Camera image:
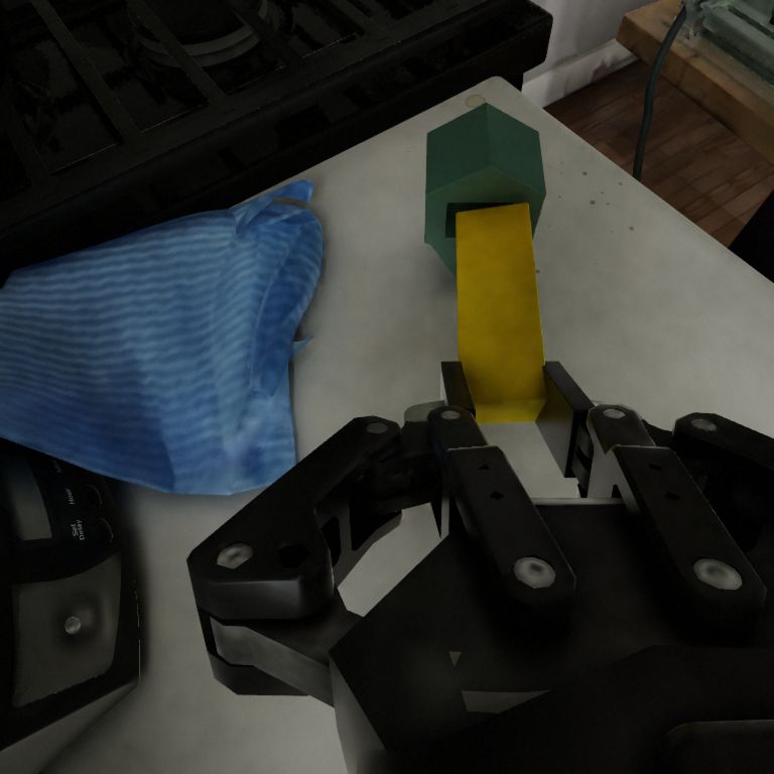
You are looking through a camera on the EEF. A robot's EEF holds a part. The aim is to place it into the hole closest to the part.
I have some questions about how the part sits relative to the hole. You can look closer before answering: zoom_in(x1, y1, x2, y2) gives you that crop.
zoom_in(340, 170, 690, 520)
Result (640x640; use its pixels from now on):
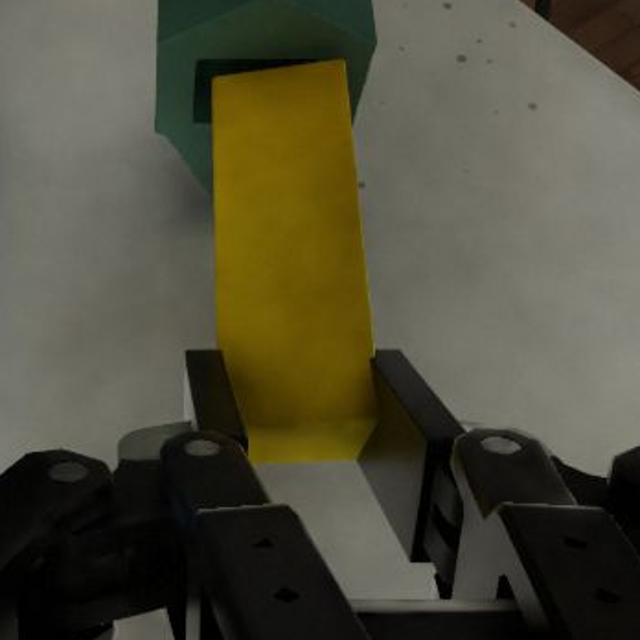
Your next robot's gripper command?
Roll the part 11° clockwise, as seen from its tail end. Move the part 4 mm left. Then push it straight in.
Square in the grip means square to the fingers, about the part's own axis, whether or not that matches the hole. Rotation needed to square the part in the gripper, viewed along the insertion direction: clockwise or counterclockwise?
Clockwise
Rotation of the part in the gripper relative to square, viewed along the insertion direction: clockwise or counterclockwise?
Counterclockwise
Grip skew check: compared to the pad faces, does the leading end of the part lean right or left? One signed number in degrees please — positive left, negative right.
-3
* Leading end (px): (279, 96)
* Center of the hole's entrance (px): (258, 92)
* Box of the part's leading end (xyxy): [211, 55, 344, 133]
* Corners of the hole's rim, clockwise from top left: (196, 59), (332, 58), (317, 123), (191, 123)
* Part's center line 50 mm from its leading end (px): (290, 289)
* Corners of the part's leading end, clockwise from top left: (211, 75), (344, 55), (344, 117), (220, 133)
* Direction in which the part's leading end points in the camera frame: [0.05, -0.90, 0.44]
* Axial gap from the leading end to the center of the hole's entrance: 2 mm
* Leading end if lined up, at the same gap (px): (259, 100)
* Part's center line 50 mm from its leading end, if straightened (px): (290, 289)
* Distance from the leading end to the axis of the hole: 4 mm
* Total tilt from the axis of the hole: 0°
